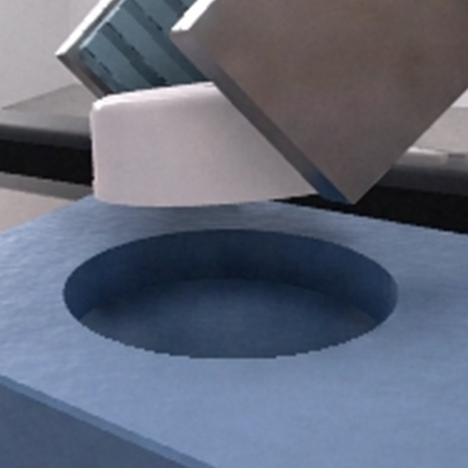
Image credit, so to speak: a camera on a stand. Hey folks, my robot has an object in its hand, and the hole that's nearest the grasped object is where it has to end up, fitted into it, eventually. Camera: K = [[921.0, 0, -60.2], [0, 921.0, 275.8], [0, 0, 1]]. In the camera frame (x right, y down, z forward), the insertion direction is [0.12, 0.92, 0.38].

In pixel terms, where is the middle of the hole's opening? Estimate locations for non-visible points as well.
(222, 284)
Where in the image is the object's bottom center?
(224, 183)
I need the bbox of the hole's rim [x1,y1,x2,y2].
[63, 229, 397, 359]
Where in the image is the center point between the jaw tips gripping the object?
(196, 96)
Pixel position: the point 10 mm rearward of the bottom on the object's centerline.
(220, 97)
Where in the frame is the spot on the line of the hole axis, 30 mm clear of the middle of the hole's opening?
(221, 3)
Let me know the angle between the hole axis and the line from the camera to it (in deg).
66
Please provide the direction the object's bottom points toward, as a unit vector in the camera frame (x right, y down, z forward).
[0.12, 0.97, 0.20]
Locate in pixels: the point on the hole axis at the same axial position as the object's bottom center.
(221, 216)
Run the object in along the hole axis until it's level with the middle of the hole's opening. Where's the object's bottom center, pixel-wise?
(225, 246)
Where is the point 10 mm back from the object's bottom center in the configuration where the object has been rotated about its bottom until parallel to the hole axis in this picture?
(224, 99)
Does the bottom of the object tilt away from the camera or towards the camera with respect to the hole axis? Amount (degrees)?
10 deg towards
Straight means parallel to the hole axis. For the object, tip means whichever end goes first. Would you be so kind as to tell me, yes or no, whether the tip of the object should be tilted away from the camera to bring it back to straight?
Yes
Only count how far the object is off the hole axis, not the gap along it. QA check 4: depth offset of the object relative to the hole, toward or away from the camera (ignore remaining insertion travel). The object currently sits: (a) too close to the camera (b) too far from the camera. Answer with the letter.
b
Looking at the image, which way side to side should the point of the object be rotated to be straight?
Left
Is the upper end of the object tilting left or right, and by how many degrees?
Left, 3 degrees
